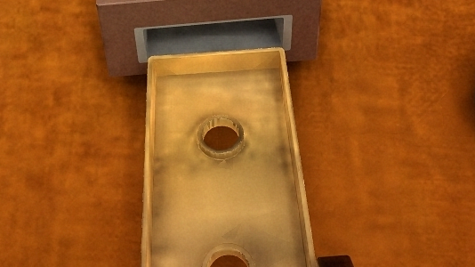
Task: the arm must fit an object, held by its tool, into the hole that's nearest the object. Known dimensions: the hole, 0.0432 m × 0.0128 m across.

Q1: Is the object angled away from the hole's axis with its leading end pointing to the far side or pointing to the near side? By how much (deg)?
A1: 7° to the near side

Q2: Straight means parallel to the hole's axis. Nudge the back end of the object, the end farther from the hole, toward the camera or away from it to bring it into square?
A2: Toward the camera

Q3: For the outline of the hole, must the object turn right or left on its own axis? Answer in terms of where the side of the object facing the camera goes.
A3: right

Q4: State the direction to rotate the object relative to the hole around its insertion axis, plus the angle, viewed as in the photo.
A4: clockwise, 2°
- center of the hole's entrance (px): (214, 39)
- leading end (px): (216, 61)
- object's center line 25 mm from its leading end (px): (220, 132)
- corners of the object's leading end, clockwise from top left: (147, 55), (283, 46), (283, 67), (151, 76)
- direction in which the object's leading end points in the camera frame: [-0.01, -0.71, 0.70]
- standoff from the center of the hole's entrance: 10.5 mm
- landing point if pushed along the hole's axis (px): (213, 38)
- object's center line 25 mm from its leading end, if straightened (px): (225, 124)
